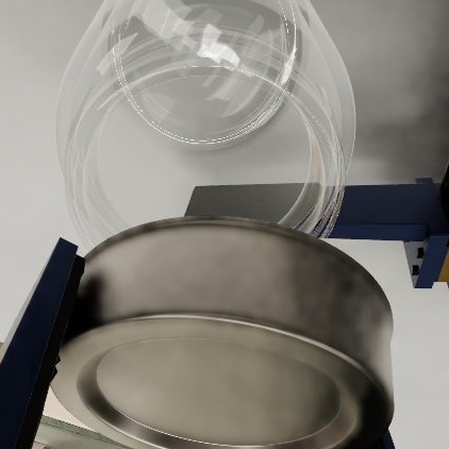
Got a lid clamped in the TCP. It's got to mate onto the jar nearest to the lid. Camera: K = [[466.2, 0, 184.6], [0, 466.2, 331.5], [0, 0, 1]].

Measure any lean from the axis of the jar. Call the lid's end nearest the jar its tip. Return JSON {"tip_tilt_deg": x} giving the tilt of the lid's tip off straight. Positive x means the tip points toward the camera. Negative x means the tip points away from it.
{"tip_tilt_deg": 9}

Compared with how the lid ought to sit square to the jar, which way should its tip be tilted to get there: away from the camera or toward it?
Away from the camera

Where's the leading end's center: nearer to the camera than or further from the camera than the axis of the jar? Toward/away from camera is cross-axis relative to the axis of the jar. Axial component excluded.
Further

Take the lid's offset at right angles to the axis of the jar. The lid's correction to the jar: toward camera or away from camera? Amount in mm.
Toward camera, 23.9 mm.

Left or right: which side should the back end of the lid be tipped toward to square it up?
Right

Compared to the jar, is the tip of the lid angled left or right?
Right.

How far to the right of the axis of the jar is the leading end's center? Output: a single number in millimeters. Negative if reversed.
4.3

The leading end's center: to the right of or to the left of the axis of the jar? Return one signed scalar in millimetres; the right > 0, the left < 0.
4.3

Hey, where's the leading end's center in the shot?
(222,334)

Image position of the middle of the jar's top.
(202,208)

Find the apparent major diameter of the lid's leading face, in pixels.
326 px

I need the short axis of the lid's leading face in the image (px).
188 px

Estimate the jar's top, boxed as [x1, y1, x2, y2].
[63, 55, 345, 307]

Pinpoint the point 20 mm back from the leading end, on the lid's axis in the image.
(212,412)

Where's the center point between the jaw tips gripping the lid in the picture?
(208,363)

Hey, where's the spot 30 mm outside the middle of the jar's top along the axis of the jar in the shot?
(200,302)

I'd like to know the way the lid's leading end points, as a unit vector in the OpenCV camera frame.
[0.15, -0.82, 0.55]

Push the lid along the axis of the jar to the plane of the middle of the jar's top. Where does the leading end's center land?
(221,289)

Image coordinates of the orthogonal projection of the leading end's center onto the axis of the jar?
(201,252)
